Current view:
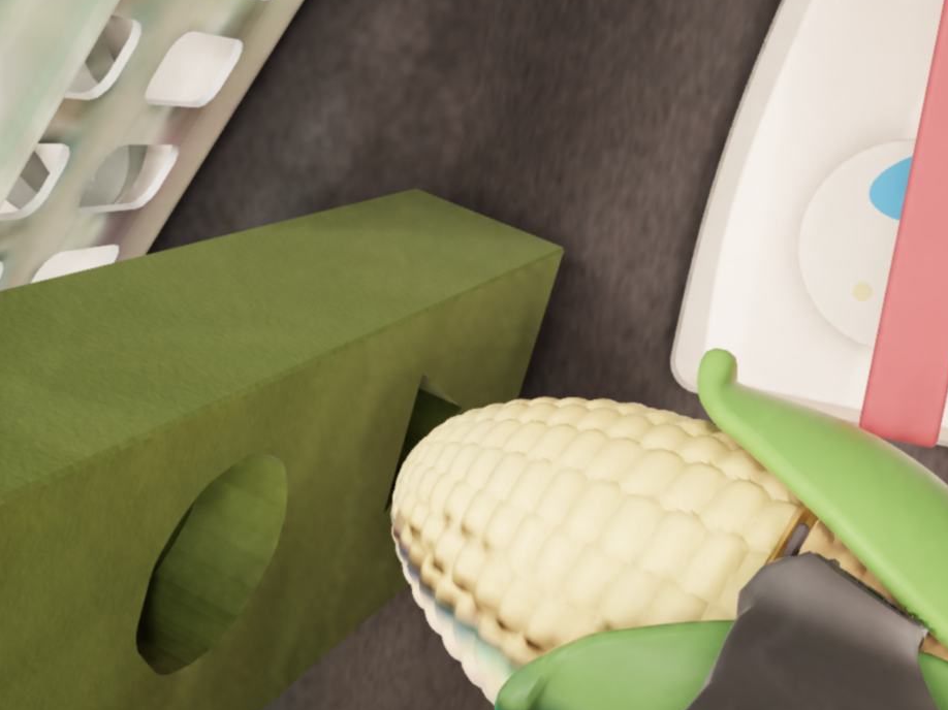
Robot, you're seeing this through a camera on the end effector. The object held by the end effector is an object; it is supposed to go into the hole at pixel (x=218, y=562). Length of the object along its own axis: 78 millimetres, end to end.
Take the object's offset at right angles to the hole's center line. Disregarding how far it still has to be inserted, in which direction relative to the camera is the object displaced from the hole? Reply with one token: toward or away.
toward

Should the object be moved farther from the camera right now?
Yes

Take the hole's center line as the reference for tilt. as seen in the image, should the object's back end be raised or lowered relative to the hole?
it should be raised.

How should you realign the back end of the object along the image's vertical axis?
Tilt it up

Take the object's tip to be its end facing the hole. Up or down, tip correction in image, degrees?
Down 3°

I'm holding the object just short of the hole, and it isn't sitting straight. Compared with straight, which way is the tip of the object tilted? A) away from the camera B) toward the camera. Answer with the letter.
A

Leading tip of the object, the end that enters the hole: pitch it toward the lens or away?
Toward the lens

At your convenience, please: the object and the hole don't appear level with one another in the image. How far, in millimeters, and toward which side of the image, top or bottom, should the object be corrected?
Toward the bottom, 19.7 mm
